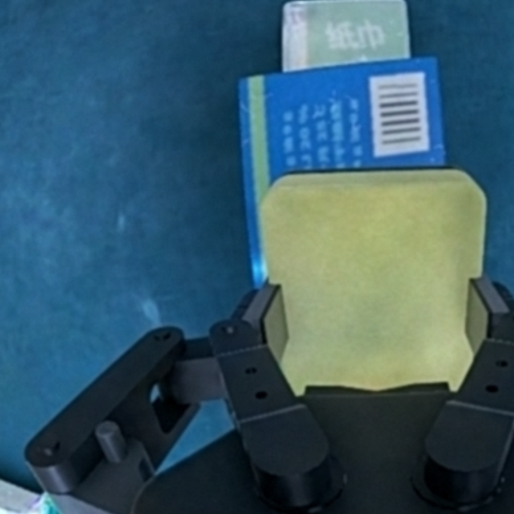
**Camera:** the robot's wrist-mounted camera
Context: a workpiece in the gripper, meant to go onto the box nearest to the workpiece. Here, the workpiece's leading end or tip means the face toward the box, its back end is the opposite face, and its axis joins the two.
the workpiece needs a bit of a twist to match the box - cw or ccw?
ccw
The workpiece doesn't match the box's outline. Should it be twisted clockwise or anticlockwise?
anticlockwise
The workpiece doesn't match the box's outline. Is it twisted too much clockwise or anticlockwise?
clockwise
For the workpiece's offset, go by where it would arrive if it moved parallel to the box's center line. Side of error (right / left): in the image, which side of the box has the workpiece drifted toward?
Right
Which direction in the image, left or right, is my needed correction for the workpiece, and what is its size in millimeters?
Left, 6 mm
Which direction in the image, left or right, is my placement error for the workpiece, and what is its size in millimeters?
Right, 6 mm
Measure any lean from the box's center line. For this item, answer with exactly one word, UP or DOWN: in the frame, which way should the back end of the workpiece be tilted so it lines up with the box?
UP
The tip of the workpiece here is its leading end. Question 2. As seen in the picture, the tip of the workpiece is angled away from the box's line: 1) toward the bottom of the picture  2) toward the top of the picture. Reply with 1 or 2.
2
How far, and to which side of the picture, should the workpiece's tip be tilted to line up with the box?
5° to the left
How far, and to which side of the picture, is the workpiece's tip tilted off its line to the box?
5° to the right
